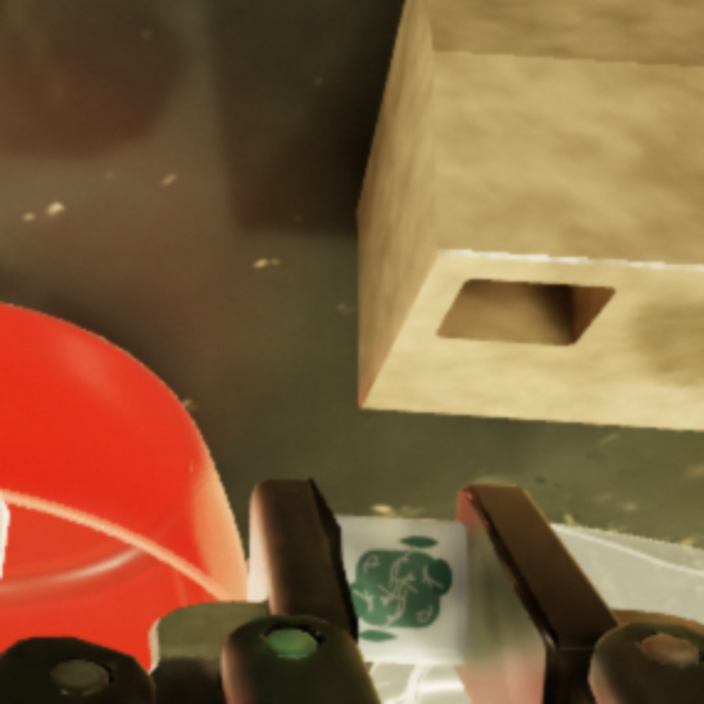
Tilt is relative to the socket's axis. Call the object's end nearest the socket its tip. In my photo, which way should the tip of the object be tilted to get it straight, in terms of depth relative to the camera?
Away from the camera
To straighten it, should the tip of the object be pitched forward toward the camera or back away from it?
The tip should be pitched back away from the camera.
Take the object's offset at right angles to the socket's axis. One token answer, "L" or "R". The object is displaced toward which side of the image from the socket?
L
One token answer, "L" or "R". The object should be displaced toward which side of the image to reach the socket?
R
